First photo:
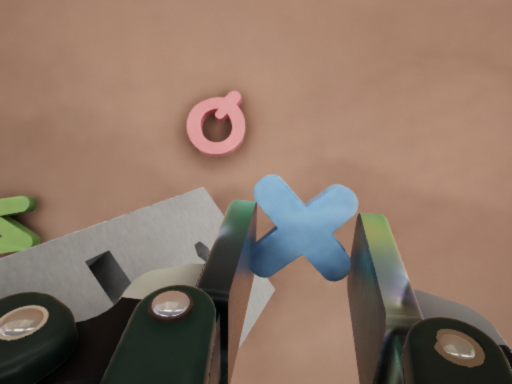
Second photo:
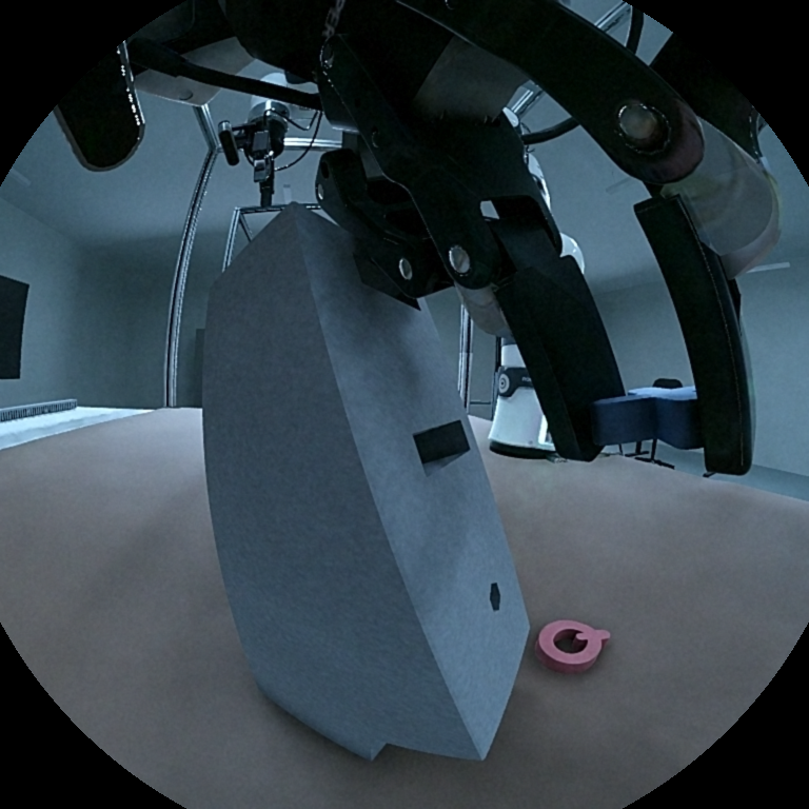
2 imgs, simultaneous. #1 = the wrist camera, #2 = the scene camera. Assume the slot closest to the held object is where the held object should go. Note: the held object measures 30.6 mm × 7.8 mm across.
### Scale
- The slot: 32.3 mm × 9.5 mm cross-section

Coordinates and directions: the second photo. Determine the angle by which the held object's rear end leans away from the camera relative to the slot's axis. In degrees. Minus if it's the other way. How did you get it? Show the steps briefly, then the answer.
If it were straight, the held object would be seen about 94° from end-on
It's seen about 101° from end-on
Its rear end leans 101 - 94 = 7° further from the camera, so its leading end points nearer to the camera
So: +7
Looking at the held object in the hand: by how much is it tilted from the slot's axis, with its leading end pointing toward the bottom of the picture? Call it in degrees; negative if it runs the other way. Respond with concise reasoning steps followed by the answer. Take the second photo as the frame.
Leading end at (591, 423)
20 mm back along its center line: (679, 409)
If it were straight, that would be at (680, 388)
The difference has a component of 20.0 px toward the bottom of the picture
At about 5.11 px/mm, that's 20.0 / 5.11 = 3.9 mm
Its rear end leans asin(3.9 / 20) = 11° that way, so its leading end points toward the top of the picture
So: -11
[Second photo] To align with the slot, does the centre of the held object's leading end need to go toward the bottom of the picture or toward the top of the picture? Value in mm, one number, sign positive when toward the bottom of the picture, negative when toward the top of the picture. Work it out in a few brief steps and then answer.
Leading end at (591, 423), slot at (446, 443)
Gap along the axis ≈ 34.2 mm
Pushed straight in, it lands at (438, 472)
Its miss has a component of 25.1 px toward the bottom of the picture
Scale that way ≈ 4.23 px/mm
Offset = 25.1 / 4.23 = 5.9 mm
So: -5.9
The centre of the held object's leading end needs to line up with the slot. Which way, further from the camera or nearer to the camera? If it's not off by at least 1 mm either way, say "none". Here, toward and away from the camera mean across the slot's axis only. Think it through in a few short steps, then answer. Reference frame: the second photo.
The second photo: leading end at (591, 423), slot at (446, 443)
The first photo: leading end at (253, 267), slot at (130, 304)
Let g be the gap along the axis, d the offset away from the second photo's camera, and s the offset downward in the second photo
s ≈ 5.9 mm
In the second photo it looks 28.0 mm out along the axis: 0.93 g + 0.38 d - 0.02 s = 28.0
In the first photo it looks 9.9 mm across the axis (down is positive): -1.0 d + 0.07 s = 9.9
Solving: g = 34.1 mm, d = -9.5 mm
So: further
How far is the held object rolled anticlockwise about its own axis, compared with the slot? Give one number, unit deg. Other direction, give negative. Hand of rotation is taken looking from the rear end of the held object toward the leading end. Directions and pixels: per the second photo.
+4
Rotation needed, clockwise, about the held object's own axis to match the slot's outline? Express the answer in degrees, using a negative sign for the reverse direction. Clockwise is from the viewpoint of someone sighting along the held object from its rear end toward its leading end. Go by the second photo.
+4
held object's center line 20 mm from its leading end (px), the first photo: (314, 215)
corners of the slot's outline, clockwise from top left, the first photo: (84, 261), (109, 250), (173, 344), (154, 365)
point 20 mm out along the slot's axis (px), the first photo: (181, 269)
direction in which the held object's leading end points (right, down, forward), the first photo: [-0.74, 0.66, 0.13]
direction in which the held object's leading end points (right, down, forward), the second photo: [-0.92, 0.13, 0.37]
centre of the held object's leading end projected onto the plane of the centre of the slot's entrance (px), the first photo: (161, 325)
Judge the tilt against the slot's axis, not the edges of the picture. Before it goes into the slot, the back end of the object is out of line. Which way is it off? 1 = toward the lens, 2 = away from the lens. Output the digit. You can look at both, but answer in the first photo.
2
